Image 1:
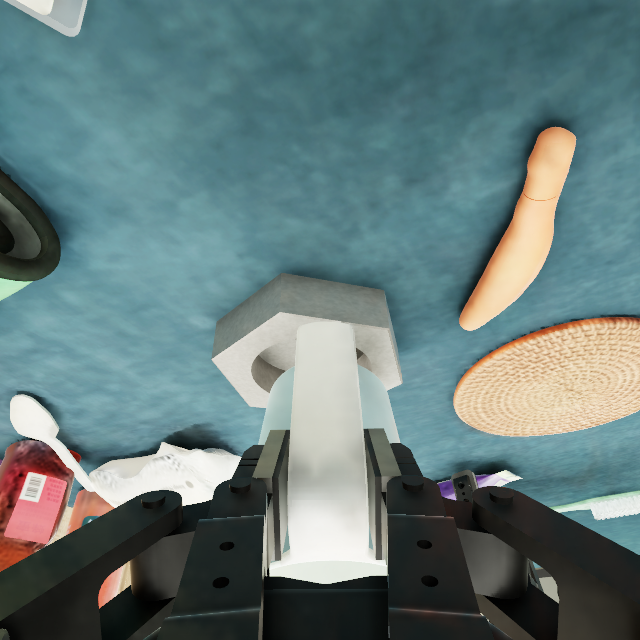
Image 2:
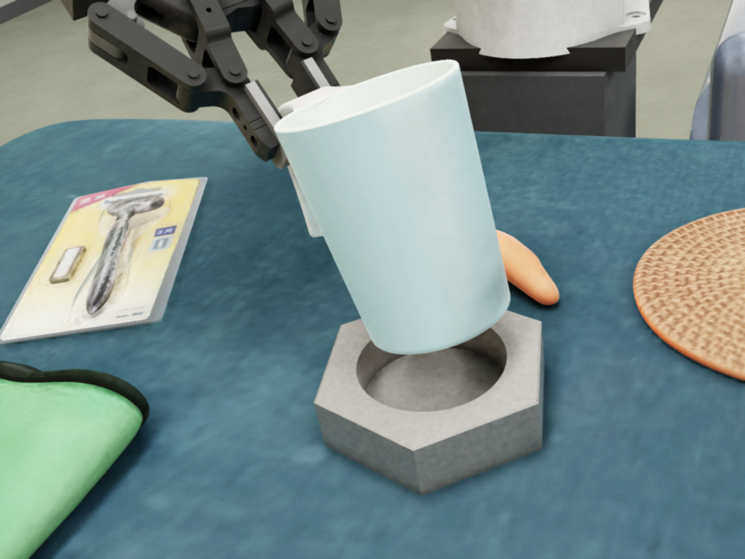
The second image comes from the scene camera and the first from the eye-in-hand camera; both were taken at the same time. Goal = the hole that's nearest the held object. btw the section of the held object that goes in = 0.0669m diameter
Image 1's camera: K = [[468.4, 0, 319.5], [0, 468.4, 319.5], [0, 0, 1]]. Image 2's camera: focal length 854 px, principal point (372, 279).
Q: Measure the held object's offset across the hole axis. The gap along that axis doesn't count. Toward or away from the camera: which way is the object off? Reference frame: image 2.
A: Away from the camera

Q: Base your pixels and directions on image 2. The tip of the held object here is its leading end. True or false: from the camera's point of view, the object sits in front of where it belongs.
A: False

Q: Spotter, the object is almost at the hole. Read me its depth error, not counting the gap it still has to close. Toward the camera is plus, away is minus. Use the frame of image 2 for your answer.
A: -5.0 mm

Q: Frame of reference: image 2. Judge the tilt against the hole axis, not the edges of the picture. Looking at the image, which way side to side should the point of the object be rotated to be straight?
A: Left

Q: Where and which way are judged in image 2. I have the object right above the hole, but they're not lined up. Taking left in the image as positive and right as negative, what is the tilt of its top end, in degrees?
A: 9°

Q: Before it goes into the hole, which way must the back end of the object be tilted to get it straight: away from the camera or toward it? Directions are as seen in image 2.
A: The back end must be tilted 12° toward the camera.

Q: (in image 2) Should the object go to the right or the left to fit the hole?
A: It should go to the left.
